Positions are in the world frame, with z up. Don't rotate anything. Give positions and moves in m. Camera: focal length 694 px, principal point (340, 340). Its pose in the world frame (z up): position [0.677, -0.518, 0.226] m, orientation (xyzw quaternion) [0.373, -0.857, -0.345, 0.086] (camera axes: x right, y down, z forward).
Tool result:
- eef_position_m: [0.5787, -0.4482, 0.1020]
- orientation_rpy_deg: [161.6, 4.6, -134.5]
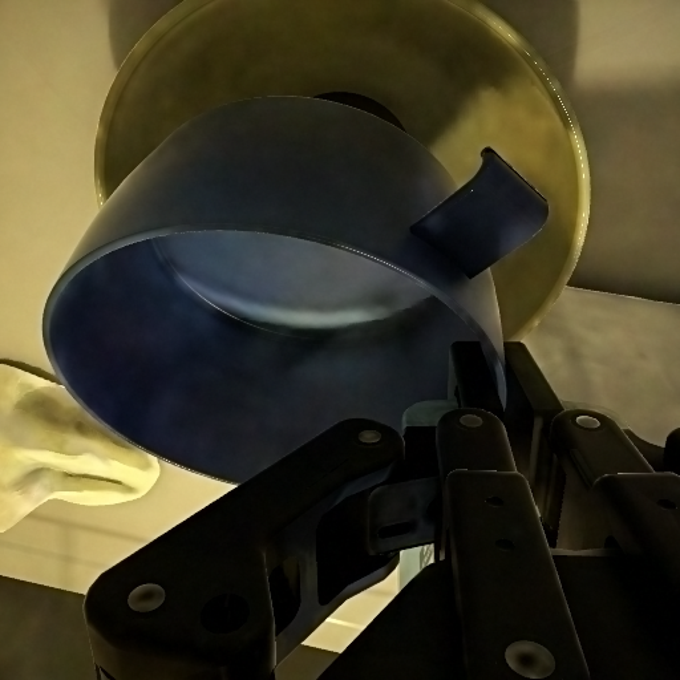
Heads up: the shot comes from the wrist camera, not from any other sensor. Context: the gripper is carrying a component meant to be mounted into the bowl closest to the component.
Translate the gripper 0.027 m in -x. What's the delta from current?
[-0.0270, 0.0000, 0.0000]
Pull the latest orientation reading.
[161.6, 4.6, -134.5]
